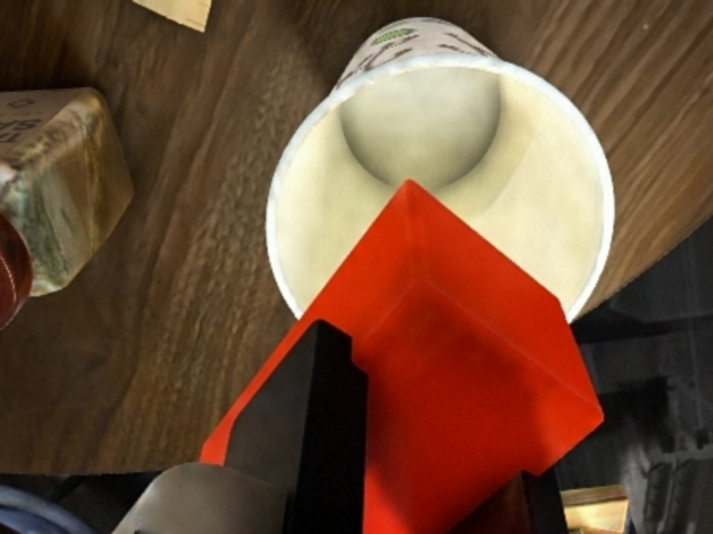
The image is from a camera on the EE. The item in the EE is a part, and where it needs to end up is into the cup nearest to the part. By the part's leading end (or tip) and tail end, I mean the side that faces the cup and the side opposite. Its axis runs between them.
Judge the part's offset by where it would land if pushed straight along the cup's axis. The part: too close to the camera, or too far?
Too close
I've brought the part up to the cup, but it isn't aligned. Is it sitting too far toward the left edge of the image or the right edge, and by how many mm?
The left edge, 15.9 mm
